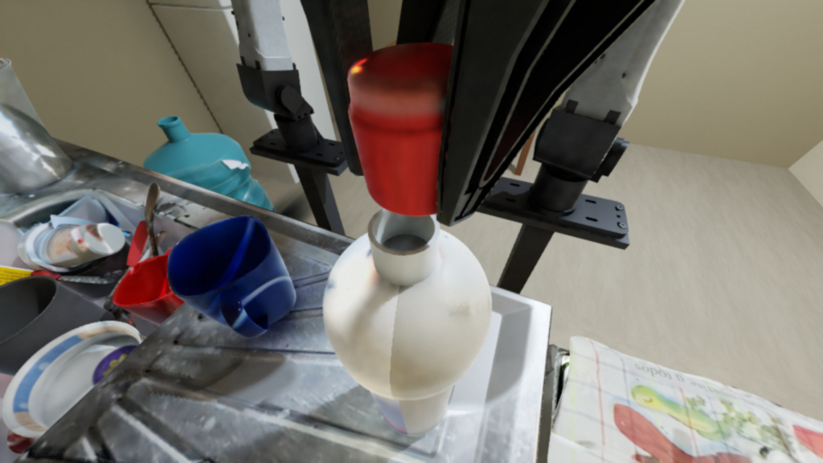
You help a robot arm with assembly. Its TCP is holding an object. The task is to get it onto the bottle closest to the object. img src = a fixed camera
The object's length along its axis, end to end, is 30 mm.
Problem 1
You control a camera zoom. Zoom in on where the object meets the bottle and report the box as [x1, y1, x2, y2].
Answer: [250, 0, 600, 350]
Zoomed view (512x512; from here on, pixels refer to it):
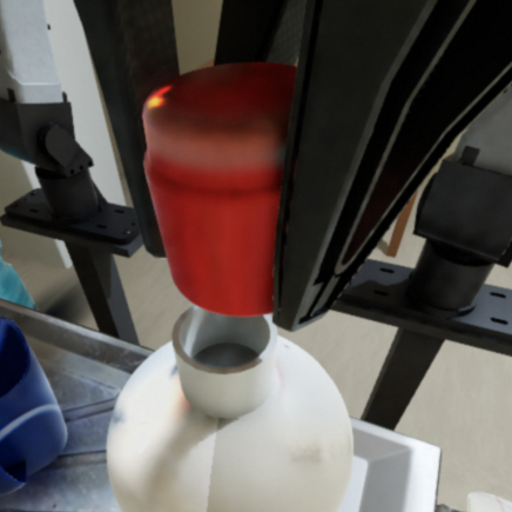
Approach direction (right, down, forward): [0.02, 0.68, 0.74]
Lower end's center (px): [246, 266]
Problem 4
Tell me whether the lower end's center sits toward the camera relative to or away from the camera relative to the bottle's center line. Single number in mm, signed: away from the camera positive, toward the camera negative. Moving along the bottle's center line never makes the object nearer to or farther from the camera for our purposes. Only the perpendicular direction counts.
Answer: 3
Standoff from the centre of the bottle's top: 15 mm
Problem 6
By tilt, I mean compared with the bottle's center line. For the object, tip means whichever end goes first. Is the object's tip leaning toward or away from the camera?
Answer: It's leaning away from the camera.
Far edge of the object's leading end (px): [244, 222]
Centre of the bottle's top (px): [224, 331]
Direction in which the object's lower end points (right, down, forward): [0.07, 0.63, 0.77]
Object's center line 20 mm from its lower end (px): [240, 161]
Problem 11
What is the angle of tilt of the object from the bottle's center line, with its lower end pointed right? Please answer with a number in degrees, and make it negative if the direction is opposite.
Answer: 3
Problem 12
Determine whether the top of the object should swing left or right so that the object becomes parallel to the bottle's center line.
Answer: Right
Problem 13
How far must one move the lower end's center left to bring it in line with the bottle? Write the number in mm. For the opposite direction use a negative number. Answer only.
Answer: 5
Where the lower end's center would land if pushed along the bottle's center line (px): [246, 322]
